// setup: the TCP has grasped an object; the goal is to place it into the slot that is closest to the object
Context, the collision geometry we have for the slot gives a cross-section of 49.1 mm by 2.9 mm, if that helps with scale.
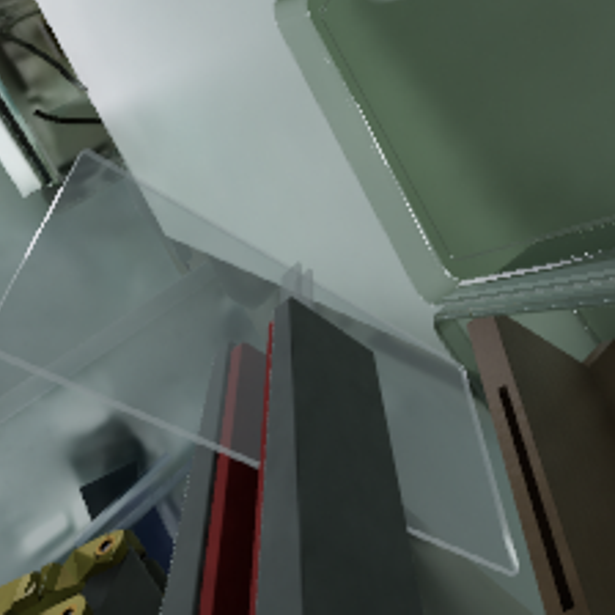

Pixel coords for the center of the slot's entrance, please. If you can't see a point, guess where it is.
[530, 481]

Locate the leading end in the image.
[485, 456]

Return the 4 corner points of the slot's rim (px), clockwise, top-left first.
[497, 389], [505, 383], [574, 607], [563, 612]

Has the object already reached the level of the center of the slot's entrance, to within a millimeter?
no

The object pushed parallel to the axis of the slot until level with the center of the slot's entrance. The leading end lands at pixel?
[520, 474]

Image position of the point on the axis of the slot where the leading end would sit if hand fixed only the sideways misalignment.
[495, 464]

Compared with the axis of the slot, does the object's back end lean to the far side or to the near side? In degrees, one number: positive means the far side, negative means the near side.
0

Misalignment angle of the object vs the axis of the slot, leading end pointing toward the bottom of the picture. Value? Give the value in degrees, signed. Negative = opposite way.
0

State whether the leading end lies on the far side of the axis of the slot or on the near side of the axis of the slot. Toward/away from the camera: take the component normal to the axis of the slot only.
far side

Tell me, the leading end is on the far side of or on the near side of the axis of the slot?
far side

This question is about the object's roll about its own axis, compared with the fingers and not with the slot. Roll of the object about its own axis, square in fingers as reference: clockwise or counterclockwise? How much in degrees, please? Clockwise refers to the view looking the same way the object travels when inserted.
counterclockwise, 1 degree

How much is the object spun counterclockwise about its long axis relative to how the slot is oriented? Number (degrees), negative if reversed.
1

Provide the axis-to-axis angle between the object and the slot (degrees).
1 degree
